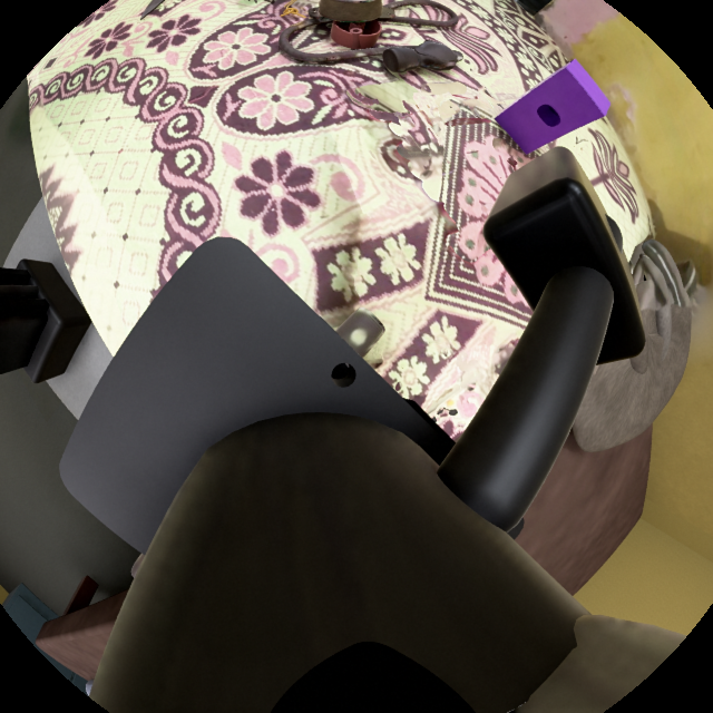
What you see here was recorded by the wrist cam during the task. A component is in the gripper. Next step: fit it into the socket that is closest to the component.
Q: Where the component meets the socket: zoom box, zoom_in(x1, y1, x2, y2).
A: zoom_in(220, 20, 610, 410)
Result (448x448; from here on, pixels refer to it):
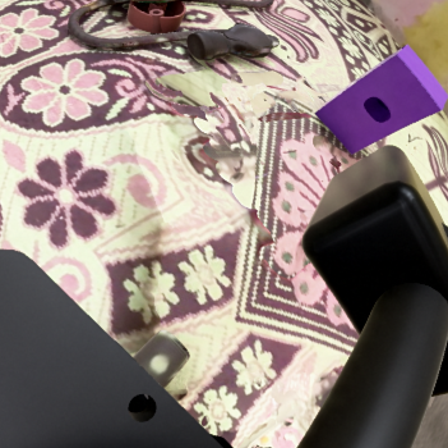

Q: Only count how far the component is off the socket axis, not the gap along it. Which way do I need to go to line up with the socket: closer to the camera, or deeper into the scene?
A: Closer to the camera.

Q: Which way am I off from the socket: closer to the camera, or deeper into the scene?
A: Deeper into the scene.

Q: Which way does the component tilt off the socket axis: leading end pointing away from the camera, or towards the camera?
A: away

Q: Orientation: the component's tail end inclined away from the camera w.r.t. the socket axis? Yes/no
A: no

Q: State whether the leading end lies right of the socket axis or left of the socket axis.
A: left

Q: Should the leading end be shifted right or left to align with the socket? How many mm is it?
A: right, 4.7 mm
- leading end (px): (175, 342)
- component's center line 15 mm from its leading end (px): (154, 366)
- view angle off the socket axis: 30°
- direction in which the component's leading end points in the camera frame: [0.66, -0.73, 0.16]
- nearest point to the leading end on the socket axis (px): (187, 345)
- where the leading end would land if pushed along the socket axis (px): (363, 116)
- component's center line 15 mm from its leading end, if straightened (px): (155, 368)
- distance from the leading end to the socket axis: 14.7 mm
